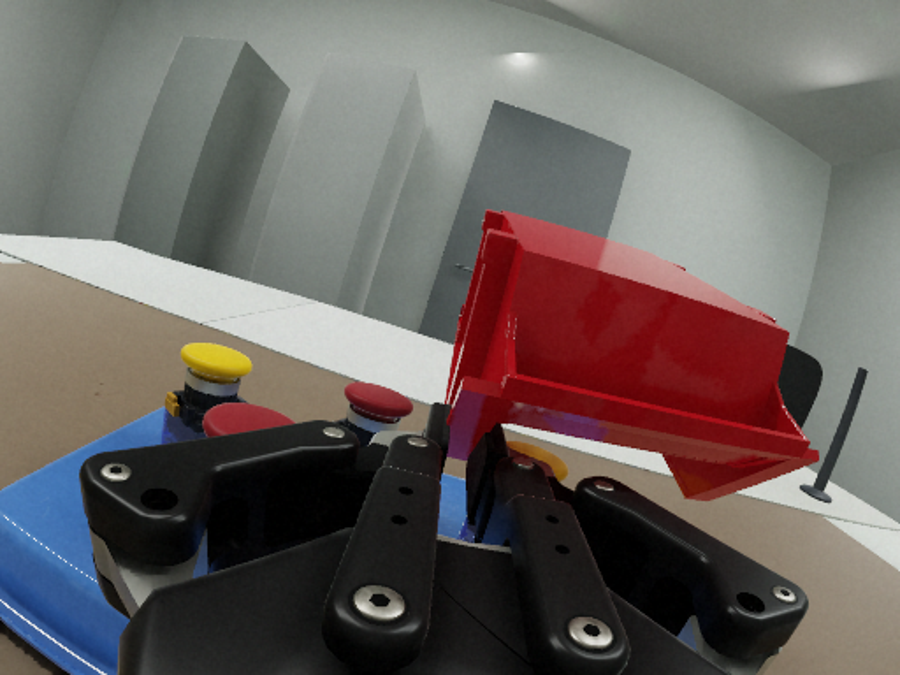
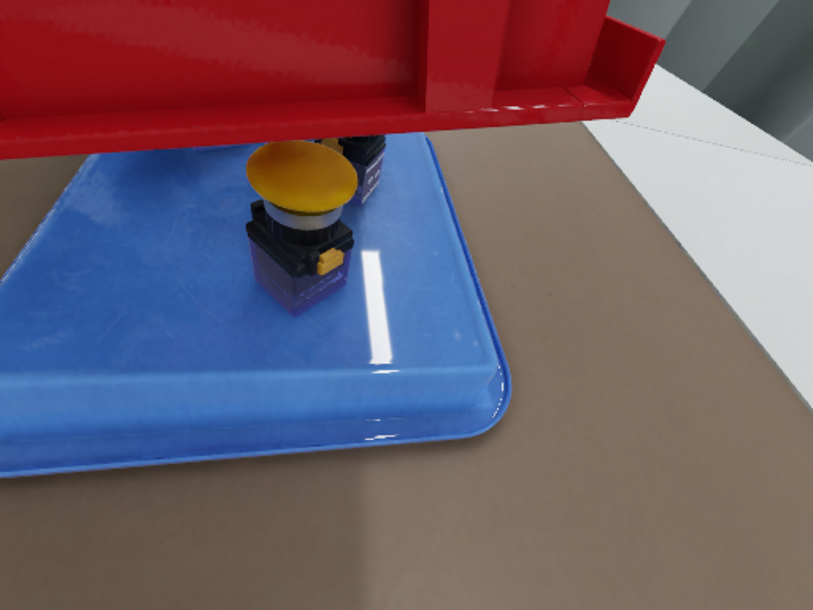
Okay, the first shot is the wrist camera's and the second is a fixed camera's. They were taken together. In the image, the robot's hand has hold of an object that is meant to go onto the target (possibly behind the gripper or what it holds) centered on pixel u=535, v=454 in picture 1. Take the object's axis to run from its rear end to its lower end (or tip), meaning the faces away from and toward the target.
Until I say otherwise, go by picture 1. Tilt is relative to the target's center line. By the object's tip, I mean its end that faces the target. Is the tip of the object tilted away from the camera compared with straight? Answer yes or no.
yes
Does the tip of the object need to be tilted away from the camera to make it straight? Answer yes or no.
no
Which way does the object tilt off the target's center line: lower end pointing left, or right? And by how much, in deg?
0°
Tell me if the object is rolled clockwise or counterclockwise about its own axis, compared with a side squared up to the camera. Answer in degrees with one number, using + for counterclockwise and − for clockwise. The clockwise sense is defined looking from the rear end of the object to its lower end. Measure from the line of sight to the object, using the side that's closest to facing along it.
17
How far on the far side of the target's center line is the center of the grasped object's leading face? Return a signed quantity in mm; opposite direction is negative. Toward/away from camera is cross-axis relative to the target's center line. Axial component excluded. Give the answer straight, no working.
-3
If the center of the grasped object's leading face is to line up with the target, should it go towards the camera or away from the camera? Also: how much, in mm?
away, 3 mm
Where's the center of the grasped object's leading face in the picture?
(559, 395)
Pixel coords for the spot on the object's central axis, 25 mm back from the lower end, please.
(575, 349)
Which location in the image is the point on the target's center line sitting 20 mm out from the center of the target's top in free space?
(548, 419)
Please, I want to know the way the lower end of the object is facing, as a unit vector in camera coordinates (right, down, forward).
[-0.22, 0.91, 0.35]
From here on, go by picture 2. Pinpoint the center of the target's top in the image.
(304, 164)
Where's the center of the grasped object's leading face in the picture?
(292, 55)
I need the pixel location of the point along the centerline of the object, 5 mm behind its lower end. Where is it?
(287, 33)
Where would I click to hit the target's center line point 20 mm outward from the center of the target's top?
(304, 107)
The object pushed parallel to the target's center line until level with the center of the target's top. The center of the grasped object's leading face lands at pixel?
(294, 162)
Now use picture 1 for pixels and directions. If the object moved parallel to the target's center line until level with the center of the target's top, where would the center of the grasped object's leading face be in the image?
(535, 456)
